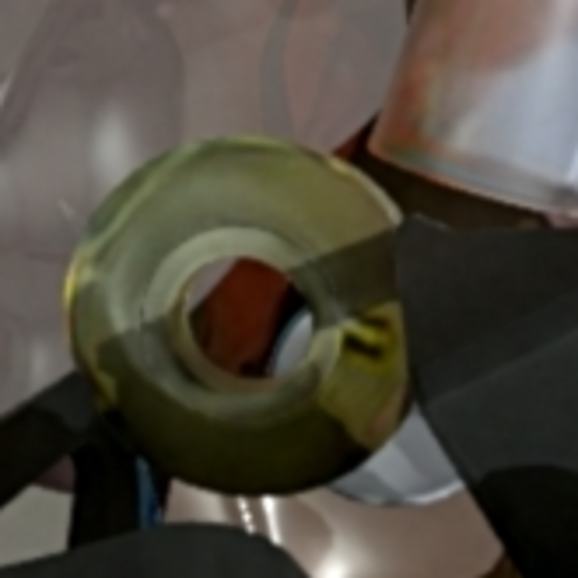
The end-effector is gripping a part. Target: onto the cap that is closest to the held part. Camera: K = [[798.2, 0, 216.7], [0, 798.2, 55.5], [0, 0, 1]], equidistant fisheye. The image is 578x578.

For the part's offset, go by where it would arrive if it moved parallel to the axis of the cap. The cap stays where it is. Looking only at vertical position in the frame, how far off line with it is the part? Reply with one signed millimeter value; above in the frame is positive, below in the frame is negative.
+17.4 mm

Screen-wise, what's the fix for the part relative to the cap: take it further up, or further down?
Take it further down on the screen.

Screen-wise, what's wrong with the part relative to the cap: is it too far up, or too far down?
It's too far up on the screen.

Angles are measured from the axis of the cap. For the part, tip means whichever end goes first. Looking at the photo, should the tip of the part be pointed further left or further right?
It should be pointed further right.

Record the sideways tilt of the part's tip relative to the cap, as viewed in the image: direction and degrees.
Left, 7°

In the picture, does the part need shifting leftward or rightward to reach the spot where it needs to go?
It needs shifting rightward.

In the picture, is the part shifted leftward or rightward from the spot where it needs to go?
It's shifted leftward.

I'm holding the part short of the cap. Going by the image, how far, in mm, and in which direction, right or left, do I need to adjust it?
20.4 mm, right

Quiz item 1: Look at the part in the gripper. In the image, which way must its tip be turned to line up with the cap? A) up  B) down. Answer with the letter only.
A

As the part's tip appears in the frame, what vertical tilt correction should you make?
Tip tilted up

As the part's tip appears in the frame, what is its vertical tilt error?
Tip tilted down
